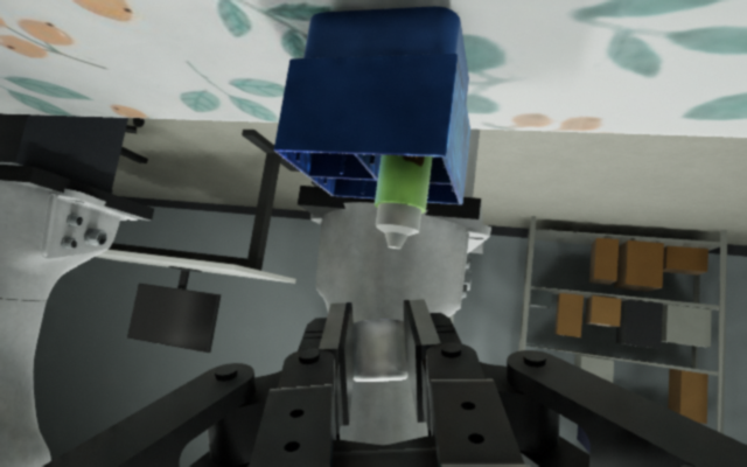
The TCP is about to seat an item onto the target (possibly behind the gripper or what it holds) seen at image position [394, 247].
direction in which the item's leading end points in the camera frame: [-0.04, -0.94, 0.33]
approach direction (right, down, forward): [0.14, -0.98, 0.16]
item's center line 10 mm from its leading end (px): [379, 353]
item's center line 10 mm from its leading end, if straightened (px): [374, 353]
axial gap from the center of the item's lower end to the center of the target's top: 26.0 mm
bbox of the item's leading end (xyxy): [351, 319, 404, 327]
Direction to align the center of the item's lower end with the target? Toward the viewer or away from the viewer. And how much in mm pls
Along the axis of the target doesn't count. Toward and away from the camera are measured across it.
Unclear from this view: probably between 7.0 mm toward and 6.0 mm away. A closer look or another angle would help.
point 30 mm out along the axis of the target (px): [383, 336]
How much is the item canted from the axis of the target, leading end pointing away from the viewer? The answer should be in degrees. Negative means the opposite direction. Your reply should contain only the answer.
+10
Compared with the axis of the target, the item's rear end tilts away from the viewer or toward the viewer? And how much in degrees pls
10 degrees toward
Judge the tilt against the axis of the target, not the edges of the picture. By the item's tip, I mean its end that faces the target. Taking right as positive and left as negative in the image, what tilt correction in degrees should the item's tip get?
10°
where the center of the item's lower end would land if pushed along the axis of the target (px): [388, 247]
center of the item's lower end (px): [378, 323]
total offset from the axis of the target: 3.2 mm
